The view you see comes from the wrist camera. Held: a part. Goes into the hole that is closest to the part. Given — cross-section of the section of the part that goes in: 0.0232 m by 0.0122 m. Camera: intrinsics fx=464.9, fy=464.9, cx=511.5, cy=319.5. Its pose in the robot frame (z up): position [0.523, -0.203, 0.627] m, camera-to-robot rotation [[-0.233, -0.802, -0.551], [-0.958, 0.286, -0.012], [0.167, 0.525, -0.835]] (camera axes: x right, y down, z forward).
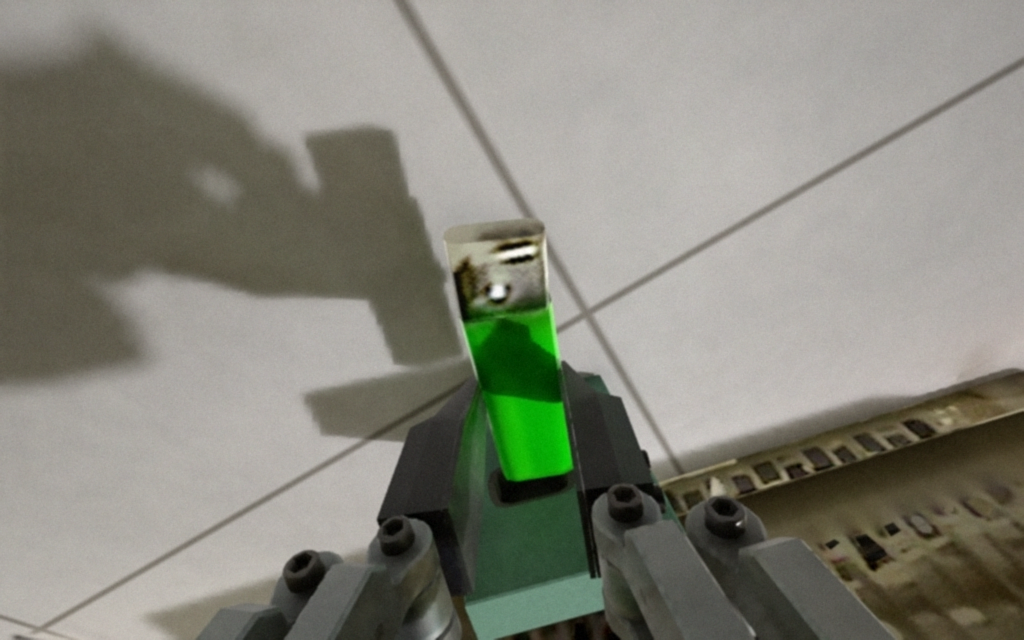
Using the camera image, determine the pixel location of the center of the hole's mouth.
(530, 479)

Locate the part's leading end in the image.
(537, 462)

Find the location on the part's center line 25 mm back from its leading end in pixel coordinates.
(526, 405)

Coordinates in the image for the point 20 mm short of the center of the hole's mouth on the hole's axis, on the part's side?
(523, 439)

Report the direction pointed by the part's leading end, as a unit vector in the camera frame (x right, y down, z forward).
[0.16, 0.82, 0.54]

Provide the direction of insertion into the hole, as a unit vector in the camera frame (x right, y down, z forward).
[0.14, 0.82, 0.55]

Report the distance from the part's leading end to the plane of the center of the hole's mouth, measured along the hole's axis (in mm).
12.1

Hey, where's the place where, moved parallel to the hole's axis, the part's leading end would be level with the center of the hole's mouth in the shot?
(542, 485)

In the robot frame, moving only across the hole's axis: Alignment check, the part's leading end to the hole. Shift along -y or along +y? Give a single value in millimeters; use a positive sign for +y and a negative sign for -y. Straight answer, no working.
3.1

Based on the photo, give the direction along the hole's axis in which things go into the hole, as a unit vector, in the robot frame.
[-1.00, 0.09, 0.00]

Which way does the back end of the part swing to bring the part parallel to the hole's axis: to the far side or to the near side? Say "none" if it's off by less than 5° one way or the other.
none

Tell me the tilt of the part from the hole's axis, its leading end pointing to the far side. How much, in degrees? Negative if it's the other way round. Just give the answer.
0

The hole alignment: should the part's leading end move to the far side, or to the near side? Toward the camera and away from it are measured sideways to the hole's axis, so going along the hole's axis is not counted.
far side

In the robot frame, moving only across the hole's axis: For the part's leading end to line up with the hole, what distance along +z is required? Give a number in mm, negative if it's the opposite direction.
-3.4

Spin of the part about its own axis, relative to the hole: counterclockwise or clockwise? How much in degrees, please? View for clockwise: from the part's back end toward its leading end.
7° clockwise

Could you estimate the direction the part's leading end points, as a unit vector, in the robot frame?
[-1.00, 0.08, 0.01]

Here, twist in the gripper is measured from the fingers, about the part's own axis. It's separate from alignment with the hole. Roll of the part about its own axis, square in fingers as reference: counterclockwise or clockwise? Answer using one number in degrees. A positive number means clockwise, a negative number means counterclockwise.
-3

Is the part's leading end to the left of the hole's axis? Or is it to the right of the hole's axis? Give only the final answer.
right

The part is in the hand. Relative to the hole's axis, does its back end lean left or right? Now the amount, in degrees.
1° left
